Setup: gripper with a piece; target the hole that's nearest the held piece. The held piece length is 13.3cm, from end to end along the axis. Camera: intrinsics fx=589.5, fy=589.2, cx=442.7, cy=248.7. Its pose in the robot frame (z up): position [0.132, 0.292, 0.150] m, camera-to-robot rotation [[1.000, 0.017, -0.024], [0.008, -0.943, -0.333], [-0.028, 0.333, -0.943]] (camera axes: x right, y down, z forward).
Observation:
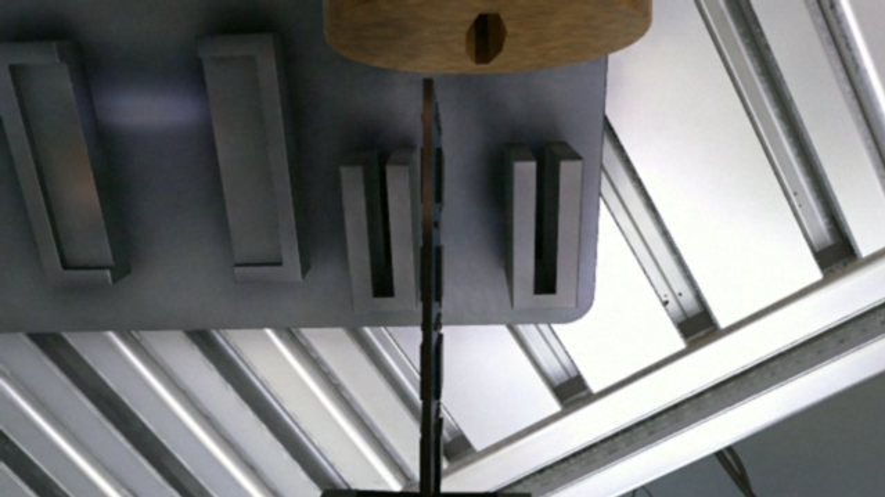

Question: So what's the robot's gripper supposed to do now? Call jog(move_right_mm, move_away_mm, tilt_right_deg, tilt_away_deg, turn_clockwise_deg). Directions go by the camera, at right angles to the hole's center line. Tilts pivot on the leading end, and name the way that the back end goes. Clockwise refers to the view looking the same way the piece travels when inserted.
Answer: jog(8.6, 6.5, 1, 4, 0)
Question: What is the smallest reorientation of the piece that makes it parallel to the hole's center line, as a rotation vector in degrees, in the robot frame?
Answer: [4, 0, 1]
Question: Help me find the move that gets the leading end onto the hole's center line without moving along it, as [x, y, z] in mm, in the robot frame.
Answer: [8.6, -1.2, -6.3]
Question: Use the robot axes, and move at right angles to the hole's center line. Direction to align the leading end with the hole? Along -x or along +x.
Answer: +x
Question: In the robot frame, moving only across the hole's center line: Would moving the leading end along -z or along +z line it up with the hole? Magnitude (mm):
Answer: -z, 6.3 mm
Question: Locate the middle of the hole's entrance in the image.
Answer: (485, 42)
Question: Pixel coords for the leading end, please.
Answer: (433, 102)
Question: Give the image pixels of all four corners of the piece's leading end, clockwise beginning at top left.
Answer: (423, 78), (432, 78), (441, 120), (434, 120)
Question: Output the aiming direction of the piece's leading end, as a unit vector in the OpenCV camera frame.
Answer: [0.01, -1.00, -0.03]
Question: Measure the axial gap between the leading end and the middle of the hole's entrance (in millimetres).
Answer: 10.7 mm
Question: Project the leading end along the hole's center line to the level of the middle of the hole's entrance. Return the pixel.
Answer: (432, 34)
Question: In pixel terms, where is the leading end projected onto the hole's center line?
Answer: (485, 107)
